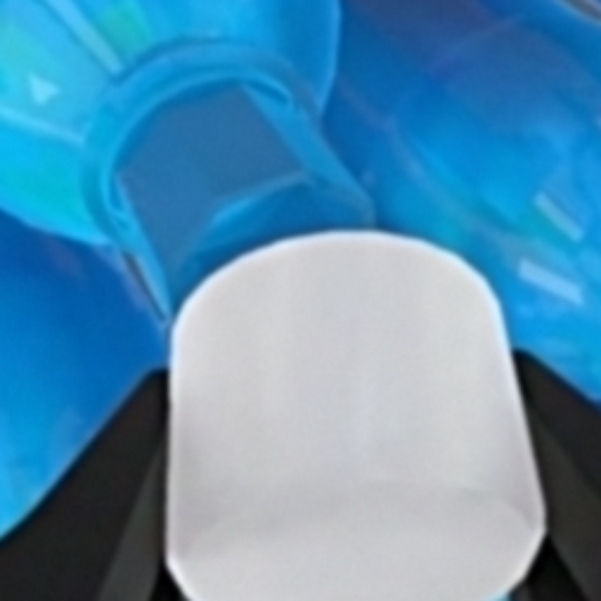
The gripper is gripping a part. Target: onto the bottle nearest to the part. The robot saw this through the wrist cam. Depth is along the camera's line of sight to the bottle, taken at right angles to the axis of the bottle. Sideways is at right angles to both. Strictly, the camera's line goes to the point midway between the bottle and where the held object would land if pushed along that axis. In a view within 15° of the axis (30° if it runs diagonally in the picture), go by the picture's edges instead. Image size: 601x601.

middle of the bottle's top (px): (275, 272)

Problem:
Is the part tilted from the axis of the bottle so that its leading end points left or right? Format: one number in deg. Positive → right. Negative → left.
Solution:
21.0

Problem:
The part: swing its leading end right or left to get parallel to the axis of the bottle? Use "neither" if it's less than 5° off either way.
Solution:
left
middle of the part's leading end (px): (337, 347)
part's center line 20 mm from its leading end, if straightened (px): (434, 492)
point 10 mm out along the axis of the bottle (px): (311, 328)
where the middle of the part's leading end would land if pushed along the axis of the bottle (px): (270, 245)
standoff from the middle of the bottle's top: 17.7 mm

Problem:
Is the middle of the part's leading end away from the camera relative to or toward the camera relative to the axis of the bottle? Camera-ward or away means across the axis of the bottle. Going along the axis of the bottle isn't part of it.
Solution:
toward

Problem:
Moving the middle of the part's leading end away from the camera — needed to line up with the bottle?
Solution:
yes

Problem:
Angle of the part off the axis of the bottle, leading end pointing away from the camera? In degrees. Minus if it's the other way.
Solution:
-1.3
